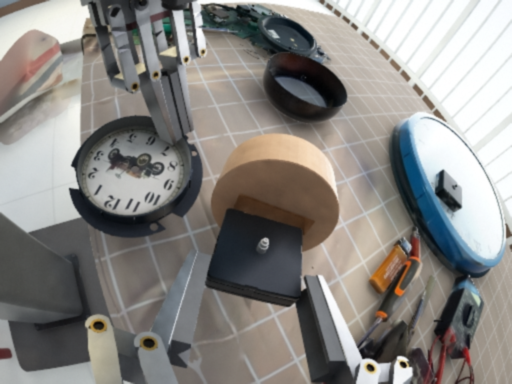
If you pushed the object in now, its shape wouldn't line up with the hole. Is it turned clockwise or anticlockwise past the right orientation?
It's turned anticlockwise past it.
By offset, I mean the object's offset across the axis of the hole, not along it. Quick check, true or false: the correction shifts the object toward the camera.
True
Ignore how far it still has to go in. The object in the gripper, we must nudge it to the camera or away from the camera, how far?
To the camera, 3.2 mm.
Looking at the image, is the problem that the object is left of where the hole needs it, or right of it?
It's left of it.
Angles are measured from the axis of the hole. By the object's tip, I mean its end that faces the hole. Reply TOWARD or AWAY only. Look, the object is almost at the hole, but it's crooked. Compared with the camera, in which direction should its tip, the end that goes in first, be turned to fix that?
AWAY
